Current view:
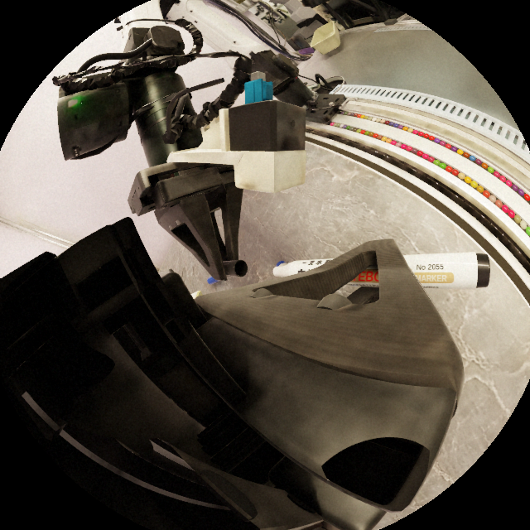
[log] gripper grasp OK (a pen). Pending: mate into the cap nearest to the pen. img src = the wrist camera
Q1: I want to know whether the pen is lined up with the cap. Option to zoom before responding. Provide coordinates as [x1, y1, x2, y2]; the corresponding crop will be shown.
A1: [210, 230, 310, 330]
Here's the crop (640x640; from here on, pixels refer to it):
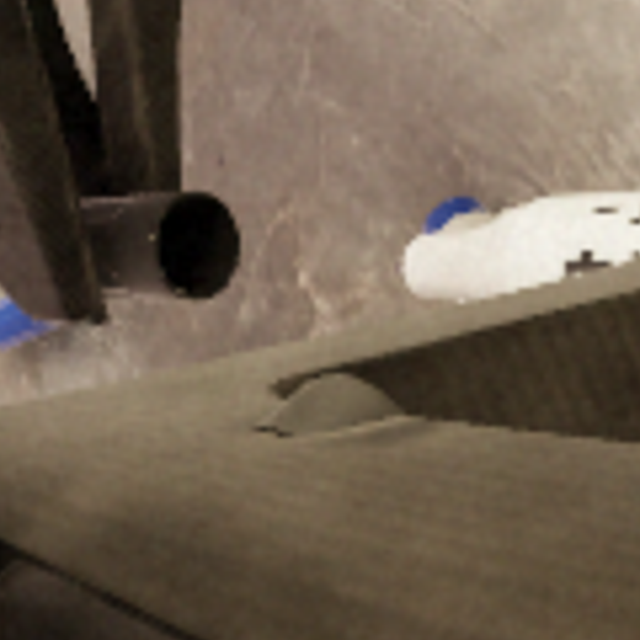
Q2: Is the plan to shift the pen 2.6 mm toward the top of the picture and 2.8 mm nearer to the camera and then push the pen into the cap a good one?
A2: Not yet. Swing the pen's rear end 7° further from the camera, pivoting on its leading end. Then make that move, and push it straight in.
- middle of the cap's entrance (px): [198, 246]
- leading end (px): [398, 266]
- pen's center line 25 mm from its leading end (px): [562, 267]
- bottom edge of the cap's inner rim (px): [198, 294]
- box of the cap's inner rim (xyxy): [159, 198, 235, 294]
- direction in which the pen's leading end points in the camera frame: [-0.60, 0.02, 0.80]
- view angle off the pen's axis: 39°
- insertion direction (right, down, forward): [-0.70, 0.02, 0.71]
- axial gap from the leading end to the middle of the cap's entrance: 32.3 mm
